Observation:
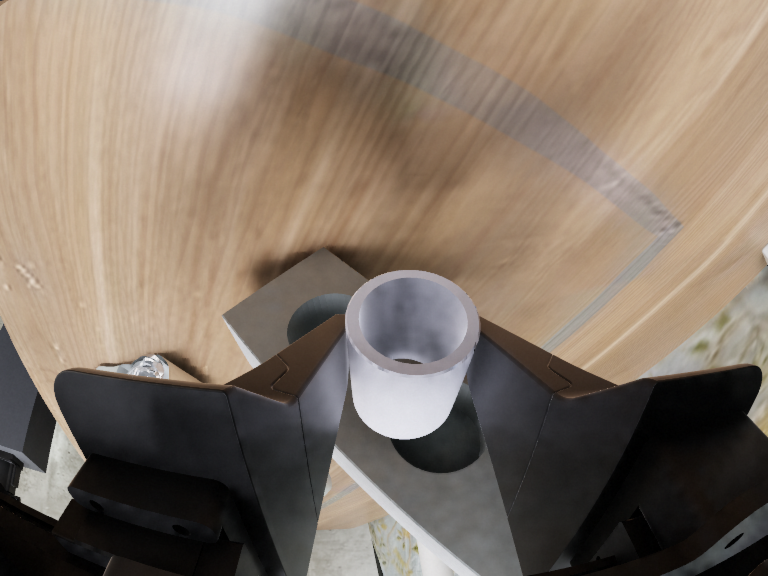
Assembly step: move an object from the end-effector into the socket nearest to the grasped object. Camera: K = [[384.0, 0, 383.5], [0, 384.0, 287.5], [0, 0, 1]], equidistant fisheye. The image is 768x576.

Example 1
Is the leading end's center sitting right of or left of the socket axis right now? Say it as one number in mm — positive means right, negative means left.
-14
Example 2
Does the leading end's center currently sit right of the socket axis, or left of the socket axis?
left
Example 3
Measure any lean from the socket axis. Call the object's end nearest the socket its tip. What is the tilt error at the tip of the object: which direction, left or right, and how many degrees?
Left, 3.0°
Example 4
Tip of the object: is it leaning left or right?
Left.
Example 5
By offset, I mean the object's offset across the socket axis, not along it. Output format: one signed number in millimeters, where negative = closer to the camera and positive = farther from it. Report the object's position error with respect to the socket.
2
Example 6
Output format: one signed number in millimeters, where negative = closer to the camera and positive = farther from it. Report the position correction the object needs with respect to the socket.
-2
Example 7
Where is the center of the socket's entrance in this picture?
[440, 422]
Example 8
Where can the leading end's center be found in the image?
[403, 392]
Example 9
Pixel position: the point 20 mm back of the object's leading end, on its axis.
[407, 361]
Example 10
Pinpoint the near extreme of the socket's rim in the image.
[434, 472]
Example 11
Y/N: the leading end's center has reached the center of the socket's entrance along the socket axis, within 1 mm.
no
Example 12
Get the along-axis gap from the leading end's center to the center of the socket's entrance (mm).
19
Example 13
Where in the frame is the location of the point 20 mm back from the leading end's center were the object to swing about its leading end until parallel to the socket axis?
[403, 362]
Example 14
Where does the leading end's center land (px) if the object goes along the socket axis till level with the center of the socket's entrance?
[402, 414]
